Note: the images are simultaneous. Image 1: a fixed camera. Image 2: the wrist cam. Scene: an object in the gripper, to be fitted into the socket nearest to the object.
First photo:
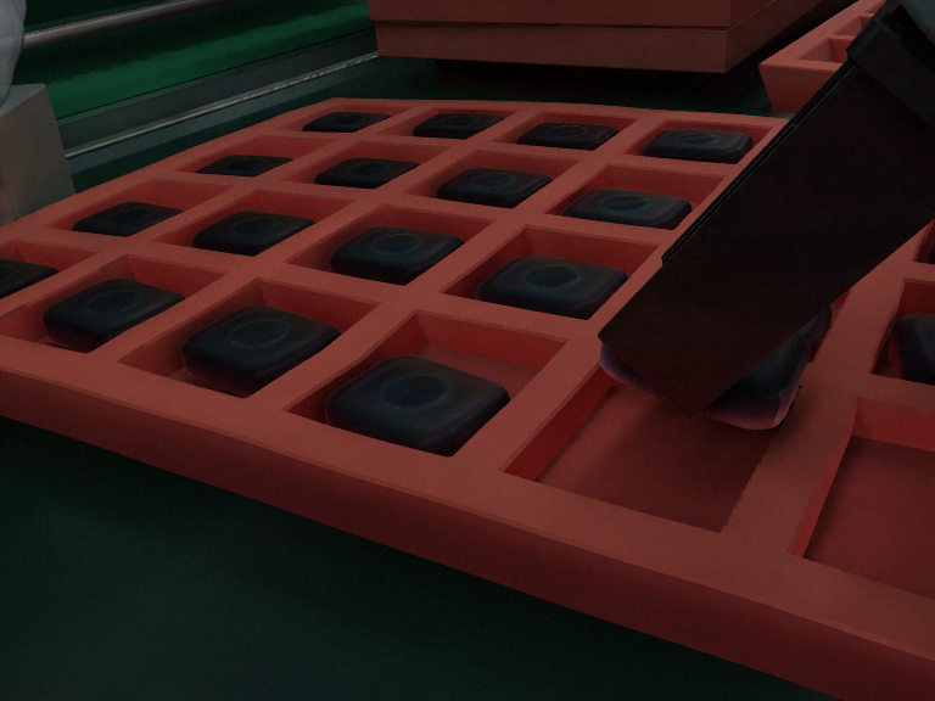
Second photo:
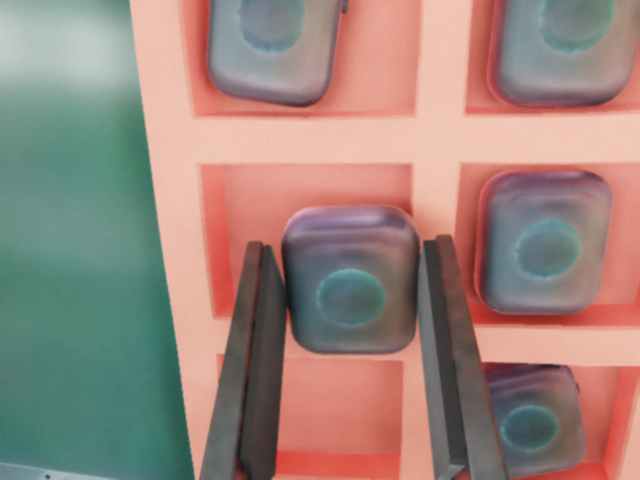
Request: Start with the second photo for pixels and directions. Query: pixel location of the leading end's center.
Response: x=351, y=274

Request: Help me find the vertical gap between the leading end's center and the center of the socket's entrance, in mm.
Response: 10 mm

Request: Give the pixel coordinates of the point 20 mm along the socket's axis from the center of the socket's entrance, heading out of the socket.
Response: x=299, y=269

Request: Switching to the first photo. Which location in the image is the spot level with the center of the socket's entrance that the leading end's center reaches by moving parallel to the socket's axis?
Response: x=698, y=402

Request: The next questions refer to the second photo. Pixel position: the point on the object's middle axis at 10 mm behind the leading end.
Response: x=351, y=293

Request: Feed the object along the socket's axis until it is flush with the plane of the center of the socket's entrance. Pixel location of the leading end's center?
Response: x=352, y=263

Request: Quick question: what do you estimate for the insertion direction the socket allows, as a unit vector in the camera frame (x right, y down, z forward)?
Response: [0.08, -0.30, 0.95]

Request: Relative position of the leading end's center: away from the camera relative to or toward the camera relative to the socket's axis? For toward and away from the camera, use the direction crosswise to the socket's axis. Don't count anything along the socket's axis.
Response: away

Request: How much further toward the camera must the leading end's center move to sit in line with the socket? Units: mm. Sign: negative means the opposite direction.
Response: 3

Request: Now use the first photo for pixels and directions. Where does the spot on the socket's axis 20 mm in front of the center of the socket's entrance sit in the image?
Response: x=659, y=359

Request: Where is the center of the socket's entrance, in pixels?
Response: x=658, y=426

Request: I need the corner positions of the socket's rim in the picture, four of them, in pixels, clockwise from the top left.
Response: x=612, y=348, x=801, y=385, x=722, y=534, x=501, y=472

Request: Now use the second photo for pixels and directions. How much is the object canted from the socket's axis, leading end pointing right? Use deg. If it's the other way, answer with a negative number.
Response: -2.3

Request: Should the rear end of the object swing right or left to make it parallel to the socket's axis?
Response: left

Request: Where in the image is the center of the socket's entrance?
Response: x=306, y=247

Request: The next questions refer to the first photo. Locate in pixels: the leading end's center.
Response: x=699, y=369

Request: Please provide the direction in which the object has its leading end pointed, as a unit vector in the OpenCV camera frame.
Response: [-0.09, 0.82, 0.56]

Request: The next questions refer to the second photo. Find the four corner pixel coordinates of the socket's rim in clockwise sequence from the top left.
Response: x=199, y=163, x=415, y=163, x=406, y=325, x=213, y=319

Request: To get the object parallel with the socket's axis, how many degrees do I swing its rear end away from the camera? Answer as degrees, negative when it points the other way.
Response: -11.4

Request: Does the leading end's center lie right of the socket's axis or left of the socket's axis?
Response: right

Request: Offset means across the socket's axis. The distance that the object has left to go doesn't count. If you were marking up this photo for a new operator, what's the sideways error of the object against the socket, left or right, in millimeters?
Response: Right, 16 mm
